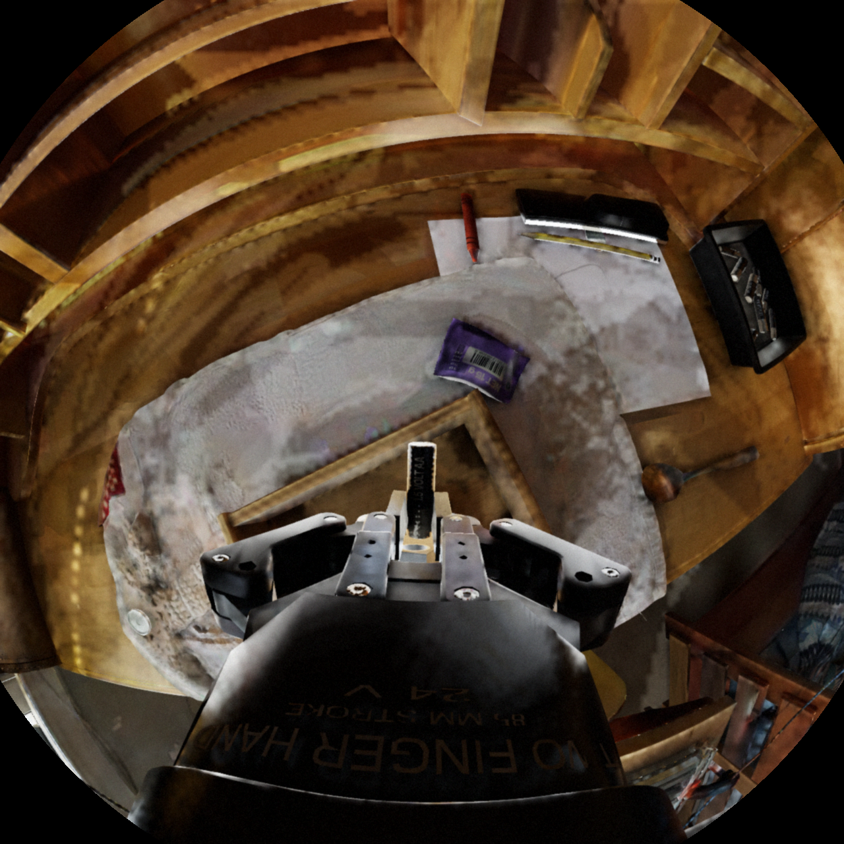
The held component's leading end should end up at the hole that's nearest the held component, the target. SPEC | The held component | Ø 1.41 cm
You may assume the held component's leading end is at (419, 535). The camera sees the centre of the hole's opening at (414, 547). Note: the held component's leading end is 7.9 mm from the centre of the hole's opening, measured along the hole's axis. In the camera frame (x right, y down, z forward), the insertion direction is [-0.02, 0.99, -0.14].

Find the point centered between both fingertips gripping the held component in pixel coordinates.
(420, 509)
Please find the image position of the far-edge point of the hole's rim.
(414, 544)
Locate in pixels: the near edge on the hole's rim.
(414, 550)
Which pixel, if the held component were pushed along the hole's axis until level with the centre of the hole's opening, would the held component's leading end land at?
(419, 549)
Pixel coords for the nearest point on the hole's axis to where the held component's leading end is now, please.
(414, 533)
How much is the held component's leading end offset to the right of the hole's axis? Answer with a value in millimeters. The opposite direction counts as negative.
2.7
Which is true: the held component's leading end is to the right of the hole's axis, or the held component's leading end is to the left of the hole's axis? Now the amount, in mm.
right, 2.7 mm
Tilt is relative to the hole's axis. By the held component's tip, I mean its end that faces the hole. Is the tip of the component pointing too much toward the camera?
No
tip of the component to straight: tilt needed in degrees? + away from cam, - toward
-15°
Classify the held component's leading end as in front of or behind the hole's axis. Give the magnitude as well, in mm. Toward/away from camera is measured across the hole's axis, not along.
Can't tell exactly from this view: somewhere between 14.0 mm in front and 3.0 mm in front. I'd look again from closer, or from another side.
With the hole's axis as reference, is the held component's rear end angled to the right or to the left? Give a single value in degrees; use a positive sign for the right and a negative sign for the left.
1
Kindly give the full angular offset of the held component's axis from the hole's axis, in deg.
15°
